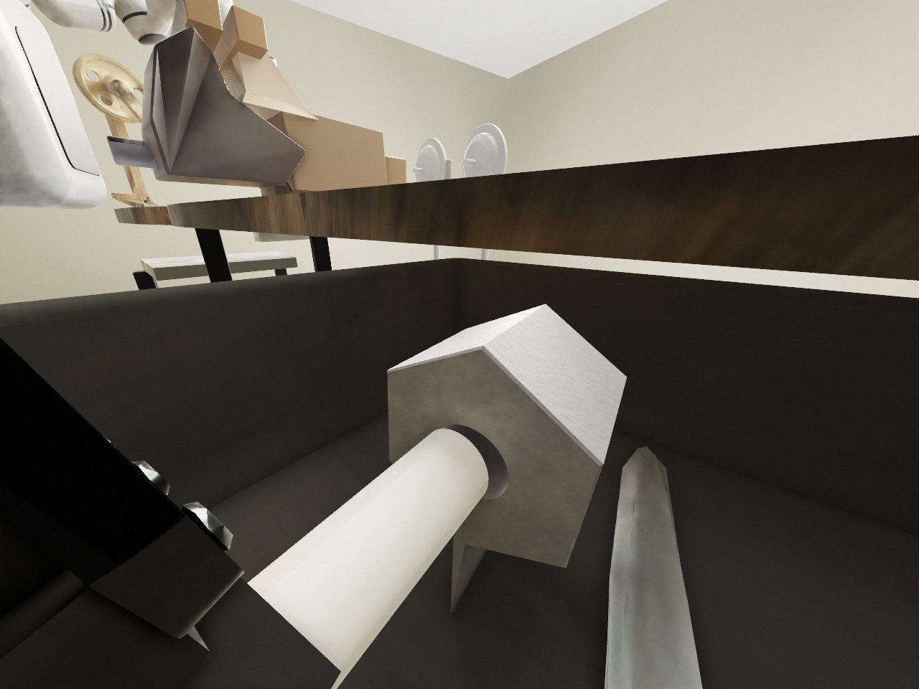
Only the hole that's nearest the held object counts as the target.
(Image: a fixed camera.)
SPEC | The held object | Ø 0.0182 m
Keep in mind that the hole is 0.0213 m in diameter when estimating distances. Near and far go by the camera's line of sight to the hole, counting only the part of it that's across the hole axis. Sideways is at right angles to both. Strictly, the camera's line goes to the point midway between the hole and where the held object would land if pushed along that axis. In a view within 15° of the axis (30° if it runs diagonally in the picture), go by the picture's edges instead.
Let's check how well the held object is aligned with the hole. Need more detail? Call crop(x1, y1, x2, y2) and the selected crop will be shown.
crop(220, 259, 650, 689)
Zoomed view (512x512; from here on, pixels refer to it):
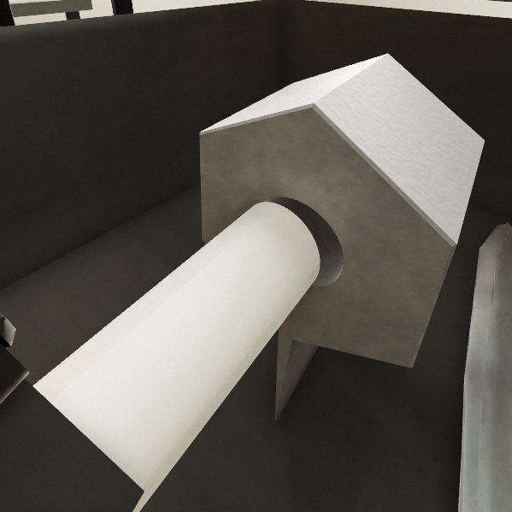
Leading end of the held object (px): x=280, y=243
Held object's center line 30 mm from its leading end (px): x=152, y=373
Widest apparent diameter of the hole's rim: 107 px
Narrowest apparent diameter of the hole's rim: 67 px
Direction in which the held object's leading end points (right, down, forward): [0.56, -0.27, 0.79]
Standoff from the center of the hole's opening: 4.0 mm
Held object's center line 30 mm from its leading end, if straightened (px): x=157, y=383
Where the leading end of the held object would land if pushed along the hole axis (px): x=291, y=231
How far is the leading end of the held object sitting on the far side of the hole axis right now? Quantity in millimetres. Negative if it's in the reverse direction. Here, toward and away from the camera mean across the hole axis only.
-1.4
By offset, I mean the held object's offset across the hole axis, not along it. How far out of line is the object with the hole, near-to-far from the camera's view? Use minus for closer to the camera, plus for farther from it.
-1.4 mm
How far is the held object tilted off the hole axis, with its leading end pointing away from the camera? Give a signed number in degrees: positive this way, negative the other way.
1
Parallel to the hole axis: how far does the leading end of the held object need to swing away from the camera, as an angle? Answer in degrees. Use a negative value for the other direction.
-1
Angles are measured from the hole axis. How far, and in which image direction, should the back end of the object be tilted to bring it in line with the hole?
2° to the right
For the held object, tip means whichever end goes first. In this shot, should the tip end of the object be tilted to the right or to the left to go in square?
It should be tilted to the left.
